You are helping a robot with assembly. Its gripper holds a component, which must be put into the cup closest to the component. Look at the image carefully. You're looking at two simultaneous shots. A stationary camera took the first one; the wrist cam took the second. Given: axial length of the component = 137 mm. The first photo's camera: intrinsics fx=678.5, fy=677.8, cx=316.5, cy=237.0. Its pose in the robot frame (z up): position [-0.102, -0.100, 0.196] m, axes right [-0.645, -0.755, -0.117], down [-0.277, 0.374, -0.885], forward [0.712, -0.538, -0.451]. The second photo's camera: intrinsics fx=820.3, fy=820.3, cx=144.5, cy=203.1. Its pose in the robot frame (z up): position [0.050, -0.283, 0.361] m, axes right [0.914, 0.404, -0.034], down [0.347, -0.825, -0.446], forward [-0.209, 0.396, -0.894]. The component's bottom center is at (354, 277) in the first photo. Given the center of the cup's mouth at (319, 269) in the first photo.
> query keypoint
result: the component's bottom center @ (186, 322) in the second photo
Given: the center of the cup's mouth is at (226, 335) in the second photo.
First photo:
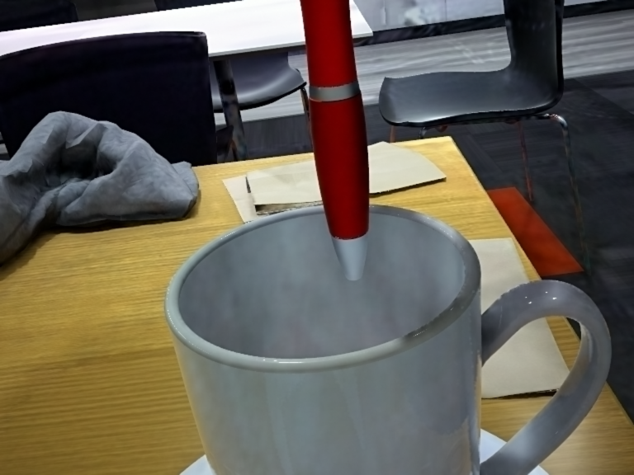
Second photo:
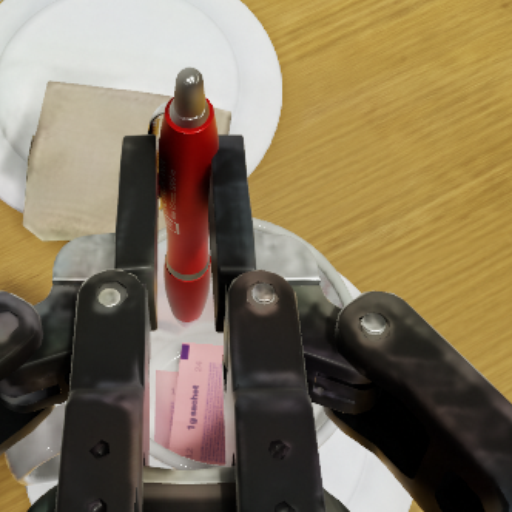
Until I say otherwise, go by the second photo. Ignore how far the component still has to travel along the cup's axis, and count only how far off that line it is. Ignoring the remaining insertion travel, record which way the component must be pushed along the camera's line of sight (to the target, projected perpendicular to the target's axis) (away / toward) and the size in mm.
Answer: Toward, 2.4 mm
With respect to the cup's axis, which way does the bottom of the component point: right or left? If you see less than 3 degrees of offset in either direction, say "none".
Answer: none
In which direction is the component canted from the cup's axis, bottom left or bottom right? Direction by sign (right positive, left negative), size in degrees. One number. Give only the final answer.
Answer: 0.6
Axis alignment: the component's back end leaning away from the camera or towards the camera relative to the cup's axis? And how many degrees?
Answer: 0.7 degrees away
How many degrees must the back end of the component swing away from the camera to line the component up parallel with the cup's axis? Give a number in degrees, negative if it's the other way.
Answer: -0.7
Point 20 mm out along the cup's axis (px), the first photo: (310, 206)
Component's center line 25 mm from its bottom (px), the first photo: (345, 194)
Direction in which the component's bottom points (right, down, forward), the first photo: [0.12, 0.88, 0.46]
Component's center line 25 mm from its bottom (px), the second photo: (187, 294)
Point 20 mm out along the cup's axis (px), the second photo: (229, 315)
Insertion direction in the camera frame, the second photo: [0.03, 0.45, 0.89]
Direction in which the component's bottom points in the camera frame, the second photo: [0.04, 0.46, 0.89]
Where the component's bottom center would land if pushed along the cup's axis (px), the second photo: (186, 323)
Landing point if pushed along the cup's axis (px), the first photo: (354, 282)
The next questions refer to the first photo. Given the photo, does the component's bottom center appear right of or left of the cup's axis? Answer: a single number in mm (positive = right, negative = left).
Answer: 9.4
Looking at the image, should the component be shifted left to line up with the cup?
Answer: Yes
